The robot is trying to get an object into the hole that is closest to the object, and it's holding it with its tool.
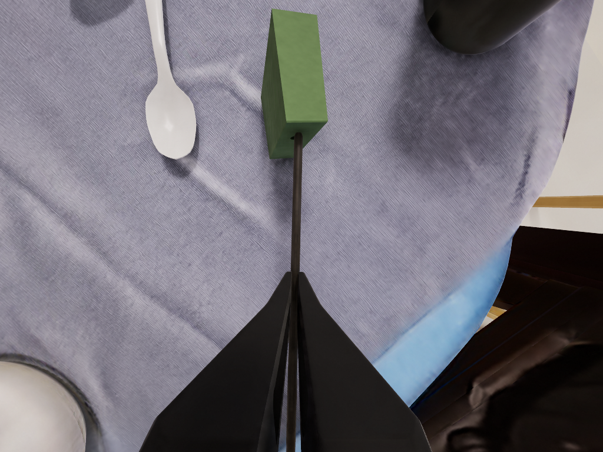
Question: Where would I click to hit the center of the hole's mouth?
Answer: (295, 137)
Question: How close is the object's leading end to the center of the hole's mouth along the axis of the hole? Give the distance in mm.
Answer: 1 mm
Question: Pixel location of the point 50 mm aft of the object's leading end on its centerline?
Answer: (296, 230)
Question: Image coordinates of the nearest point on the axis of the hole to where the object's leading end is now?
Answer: (295, 139)
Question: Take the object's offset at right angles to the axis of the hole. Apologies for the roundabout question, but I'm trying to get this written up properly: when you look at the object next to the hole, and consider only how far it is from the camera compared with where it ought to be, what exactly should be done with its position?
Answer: Move it farther from the camera
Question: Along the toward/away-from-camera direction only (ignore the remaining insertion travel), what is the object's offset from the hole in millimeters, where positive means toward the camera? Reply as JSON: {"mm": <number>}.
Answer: {"mm": 8}
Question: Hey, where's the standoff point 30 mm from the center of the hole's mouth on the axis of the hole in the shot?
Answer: (302, 192)
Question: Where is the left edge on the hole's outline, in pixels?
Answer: (290, 138)
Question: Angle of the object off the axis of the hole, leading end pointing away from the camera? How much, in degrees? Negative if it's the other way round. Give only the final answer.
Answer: -1
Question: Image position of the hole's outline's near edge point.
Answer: (295, 135)
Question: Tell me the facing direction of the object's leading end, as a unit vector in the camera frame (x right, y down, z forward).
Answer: [0.03, -0.99, -0.14]
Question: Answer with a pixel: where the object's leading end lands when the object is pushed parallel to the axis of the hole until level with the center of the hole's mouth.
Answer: (298, 132)
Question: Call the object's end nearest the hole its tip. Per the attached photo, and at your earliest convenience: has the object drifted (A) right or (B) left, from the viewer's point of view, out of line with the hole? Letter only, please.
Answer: A
